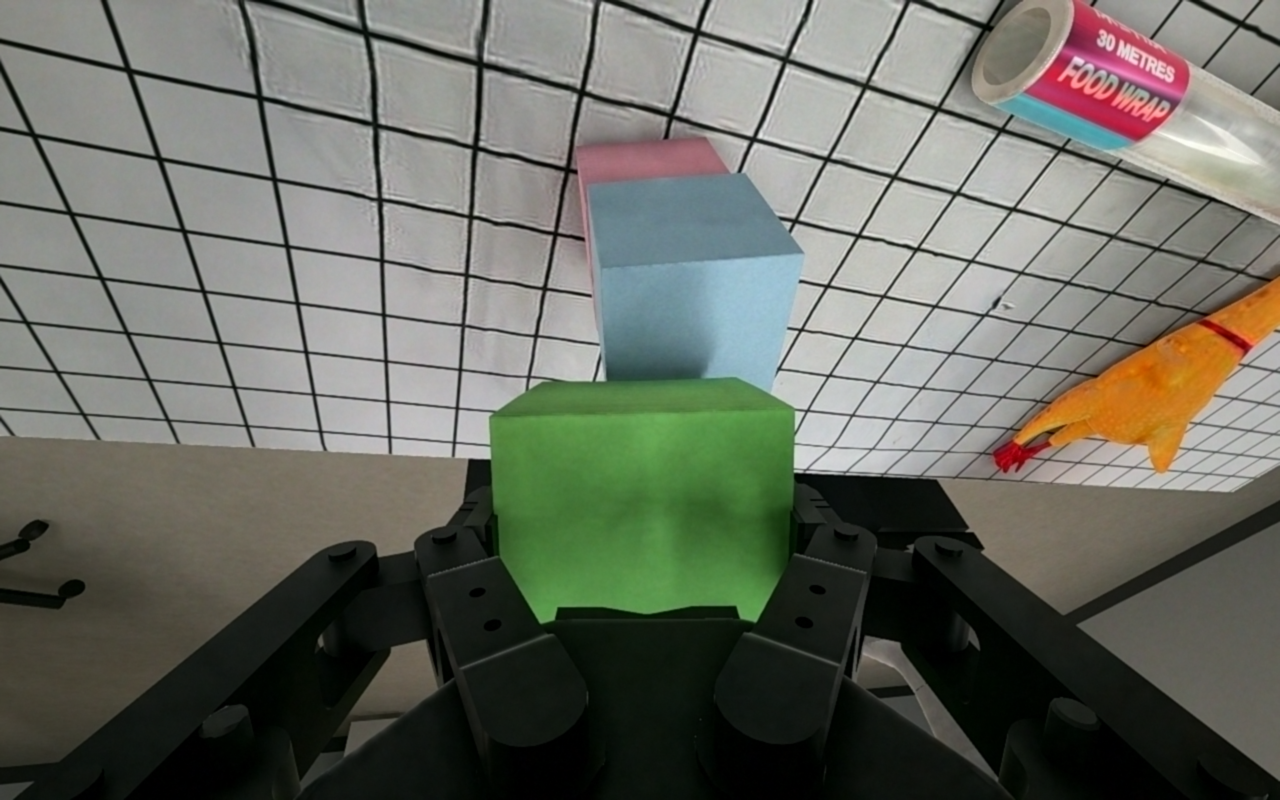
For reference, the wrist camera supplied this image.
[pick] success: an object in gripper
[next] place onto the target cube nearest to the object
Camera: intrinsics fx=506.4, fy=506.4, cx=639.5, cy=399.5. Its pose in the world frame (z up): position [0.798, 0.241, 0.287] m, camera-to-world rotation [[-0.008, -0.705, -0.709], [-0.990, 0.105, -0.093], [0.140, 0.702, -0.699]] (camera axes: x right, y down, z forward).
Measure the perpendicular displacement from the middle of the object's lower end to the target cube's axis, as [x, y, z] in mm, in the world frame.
[32.5, -26.1, 0.0]
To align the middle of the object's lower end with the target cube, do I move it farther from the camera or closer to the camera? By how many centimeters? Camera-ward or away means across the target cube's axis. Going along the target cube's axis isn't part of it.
closer, 2.66 cm
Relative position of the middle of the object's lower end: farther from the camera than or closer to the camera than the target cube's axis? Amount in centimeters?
farther, 2.66 cm
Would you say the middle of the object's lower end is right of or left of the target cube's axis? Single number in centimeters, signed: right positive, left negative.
-3.21
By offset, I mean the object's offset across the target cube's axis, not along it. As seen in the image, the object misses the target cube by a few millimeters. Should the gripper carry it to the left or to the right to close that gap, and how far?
To the right, 32.1 mm
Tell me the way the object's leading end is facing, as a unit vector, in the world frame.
[-0.60, -0.09, -0.80]
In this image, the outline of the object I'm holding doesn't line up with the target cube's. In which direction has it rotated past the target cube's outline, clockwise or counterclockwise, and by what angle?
Clockwise, 2°.
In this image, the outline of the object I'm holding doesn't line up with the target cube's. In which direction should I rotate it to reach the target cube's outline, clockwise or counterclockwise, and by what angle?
Counterclockwise, 2°.
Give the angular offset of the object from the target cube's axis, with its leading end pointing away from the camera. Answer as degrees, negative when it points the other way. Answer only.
37
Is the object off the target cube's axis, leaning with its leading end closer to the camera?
no
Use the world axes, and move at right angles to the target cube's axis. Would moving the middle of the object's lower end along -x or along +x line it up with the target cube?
+x
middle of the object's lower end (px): (641, 470)
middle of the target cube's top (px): (696, 346)
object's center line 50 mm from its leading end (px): (644, 521)
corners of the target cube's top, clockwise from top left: (597, 270), (807, 252), (770, 402), (608, 420)
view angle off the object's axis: 16°
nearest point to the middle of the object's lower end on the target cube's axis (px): (716, 403)
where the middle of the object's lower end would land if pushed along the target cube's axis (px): (630, 412)
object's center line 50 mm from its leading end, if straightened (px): (663, 598)
